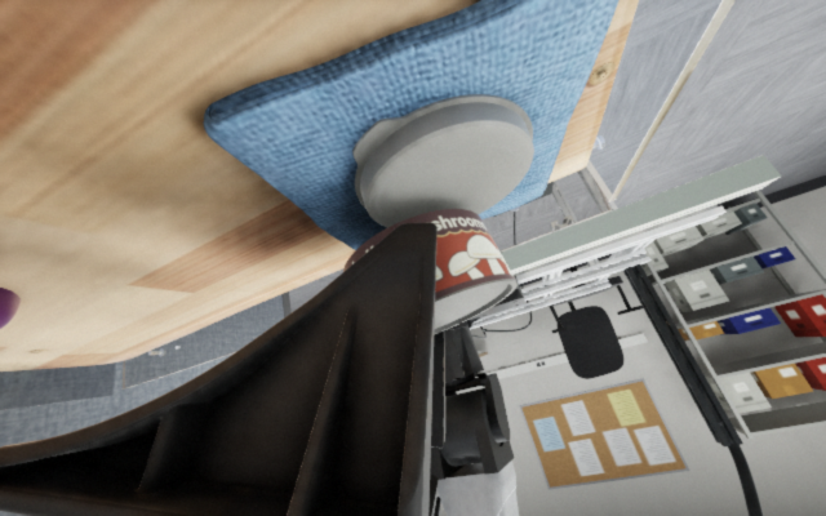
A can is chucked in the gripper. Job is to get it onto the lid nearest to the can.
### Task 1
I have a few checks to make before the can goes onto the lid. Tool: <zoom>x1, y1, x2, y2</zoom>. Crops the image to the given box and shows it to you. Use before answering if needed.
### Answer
<zoom>200, 60, 590, 450</zoom>
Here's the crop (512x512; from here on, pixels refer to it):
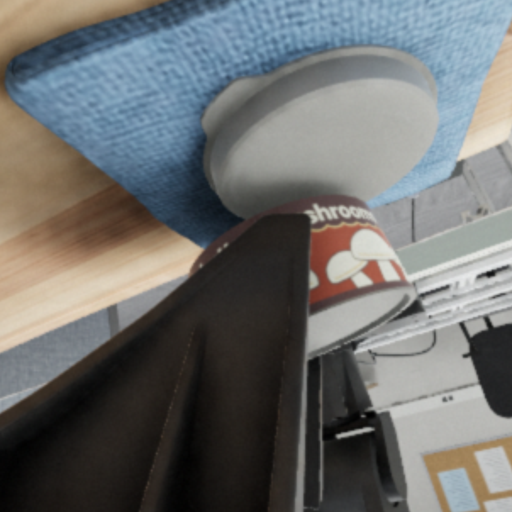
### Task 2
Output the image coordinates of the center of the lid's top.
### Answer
[327, 171]
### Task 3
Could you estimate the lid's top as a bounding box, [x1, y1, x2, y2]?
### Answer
[217, 81, 441, 226]
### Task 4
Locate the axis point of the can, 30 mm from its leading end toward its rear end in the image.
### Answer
[318, 338]
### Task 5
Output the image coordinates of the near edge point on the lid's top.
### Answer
[317, 91]
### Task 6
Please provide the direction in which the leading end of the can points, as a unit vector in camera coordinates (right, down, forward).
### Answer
[-0.36, -0.85, 0.39]
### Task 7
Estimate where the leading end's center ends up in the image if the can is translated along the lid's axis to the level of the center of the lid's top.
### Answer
[275, 230]
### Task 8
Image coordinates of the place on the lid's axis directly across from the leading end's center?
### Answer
[339, 202]
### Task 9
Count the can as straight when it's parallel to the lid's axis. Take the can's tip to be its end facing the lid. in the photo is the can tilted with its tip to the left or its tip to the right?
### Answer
left
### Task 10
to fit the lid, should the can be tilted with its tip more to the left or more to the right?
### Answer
right
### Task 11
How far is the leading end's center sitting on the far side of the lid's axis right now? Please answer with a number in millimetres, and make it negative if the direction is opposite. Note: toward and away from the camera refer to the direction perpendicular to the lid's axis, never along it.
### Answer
26
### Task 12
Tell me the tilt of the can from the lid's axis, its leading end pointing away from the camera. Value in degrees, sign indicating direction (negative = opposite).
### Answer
2
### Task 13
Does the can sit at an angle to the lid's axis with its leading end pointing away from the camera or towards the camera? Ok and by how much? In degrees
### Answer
Away, 2°
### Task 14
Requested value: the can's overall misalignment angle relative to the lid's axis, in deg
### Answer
7°
